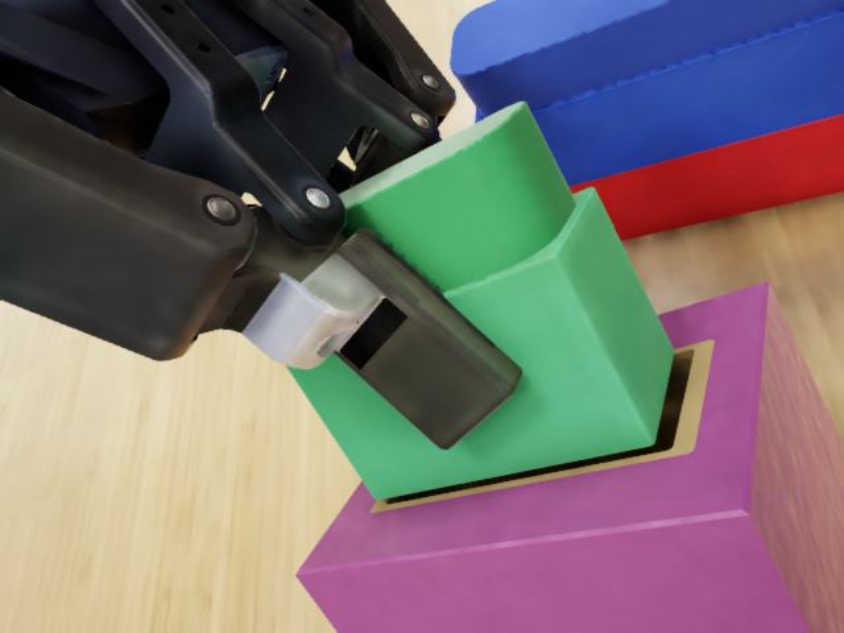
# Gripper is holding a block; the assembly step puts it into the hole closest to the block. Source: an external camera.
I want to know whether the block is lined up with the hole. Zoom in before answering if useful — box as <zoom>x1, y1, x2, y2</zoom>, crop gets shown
<zoom>260, 100, 780, 620</zoom>
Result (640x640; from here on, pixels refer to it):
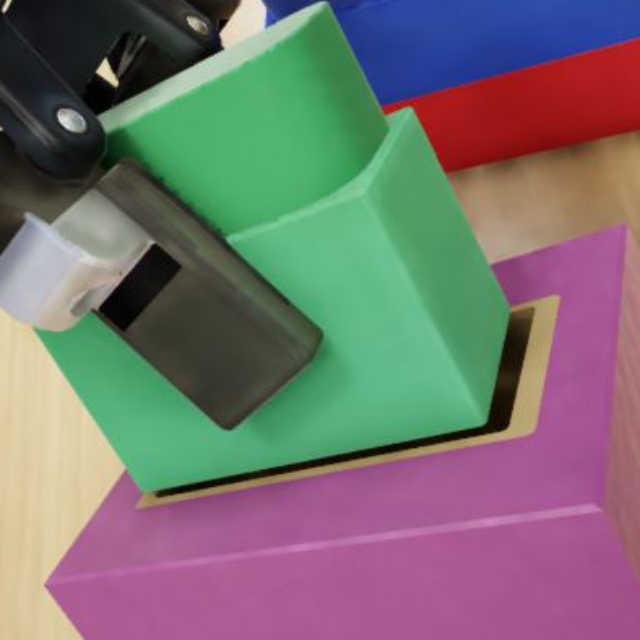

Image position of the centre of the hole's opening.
(337, 405)

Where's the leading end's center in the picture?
(320, 403)

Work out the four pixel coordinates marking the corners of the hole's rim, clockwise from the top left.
(224, 389), (536, 305), (508, 430), (153, 498)

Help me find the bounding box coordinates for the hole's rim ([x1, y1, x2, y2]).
[153, 305, 536, 498]

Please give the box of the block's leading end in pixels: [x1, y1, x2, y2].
[140, 307, 512, 494]

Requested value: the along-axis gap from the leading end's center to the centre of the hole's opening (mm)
1 mm

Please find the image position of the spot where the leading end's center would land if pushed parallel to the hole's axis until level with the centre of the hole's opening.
(323, 408)

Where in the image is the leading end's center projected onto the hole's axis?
(334, 400)

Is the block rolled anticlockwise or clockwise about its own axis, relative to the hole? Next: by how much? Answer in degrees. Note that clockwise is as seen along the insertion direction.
anticlockwise, 1°

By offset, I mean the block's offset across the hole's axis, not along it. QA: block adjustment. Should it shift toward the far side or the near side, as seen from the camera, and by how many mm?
Near side, 2 mm

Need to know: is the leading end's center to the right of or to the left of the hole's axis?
left

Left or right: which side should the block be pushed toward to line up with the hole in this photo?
right

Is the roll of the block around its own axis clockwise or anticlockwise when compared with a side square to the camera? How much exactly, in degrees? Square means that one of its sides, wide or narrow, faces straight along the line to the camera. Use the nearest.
clockwise, 33°

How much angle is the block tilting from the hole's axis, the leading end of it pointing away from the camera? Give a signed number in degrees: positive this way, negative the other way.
1

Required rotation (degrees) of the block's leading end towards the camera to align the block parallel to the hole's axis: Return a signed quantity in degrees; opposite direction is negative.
1
